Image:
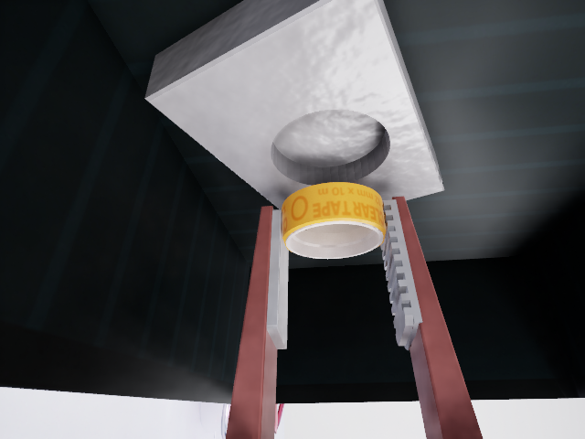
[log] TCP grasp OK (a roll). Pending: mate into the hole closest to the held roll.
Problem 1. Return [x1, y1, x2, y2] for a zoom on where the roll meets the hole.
[220, 60, 470, 310]
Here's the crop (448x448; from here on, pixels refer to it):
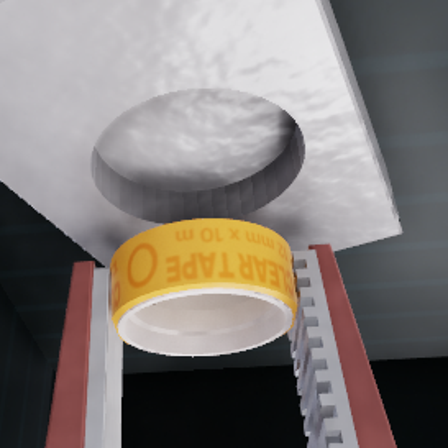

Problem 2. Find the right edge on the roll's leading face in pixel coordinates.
[290, 254]

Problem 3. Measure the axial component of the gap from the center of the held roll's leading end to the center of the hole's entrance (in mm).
6.1 mm

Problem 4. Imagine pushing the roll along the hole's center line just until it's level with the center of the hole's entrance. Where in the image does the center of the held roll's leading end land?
[197, 235]

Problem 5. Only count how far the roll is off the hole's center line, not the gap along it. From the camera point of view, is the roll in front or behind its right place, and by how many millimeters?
Behind, 21.3 mm

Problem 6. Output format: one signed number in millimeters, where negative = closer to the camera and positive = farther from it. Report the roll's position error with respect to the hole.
21.3

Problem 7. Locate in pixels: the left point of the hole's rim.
[91, 177]

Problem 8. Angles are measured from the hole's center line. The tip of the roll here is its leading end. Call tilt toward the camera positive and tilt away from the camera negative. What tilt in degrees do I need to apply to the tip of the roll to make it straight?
-2.7°

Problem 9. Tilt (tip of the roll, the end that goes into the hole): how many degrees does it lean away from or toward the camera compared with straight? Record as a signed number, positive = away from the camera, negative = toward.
-2.7°

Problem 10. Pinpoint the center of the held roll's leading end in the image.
[199, 261]

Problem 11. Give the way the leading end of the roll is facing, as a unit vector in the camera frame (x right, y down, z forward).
[-0.02, -0.90, 0.43]

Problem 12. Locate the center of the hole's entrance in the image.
[196, 166]

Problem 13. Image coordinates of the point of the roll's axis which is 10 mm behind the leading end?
[203, 309]
